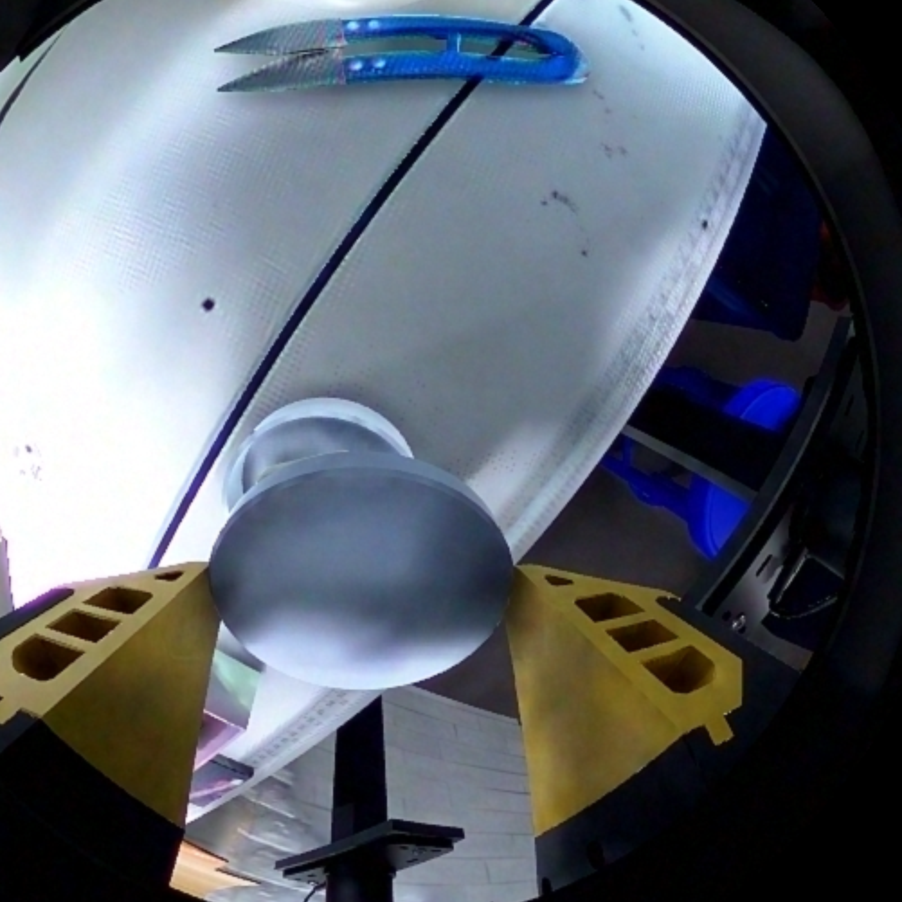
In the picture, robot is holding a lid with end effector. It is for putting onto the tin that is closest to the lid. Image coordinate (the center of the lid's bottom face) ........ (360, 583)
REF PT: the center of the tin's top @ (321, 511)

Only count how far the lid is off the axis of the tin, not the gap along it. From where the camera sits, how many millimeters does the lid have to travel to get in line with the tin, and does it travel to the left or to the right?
12.3 mm, to the left
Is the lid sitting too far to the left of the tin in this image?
No
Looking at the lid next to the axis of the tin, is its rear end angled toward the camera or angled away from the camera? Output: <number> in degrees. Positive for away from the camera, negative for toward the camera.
+5
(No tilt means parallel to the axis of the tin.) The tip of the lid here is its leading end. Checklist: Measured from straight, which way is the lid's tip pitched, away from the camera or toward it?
The tip is pitched 5° toward the camera.
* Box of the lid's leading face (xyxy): [216, 451, 504, 669]
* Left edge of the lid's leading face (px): (217, 565)
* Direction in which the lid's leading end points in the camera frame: [0.00, -0.32, 0.95]
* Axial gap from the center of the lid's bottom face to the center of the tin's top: 36.9 mm
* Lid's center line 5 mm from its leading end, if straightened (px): (360, 597)
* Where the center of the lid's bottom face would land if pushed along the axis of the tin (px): (361, 513)
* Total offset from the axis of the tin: 12.3 mm
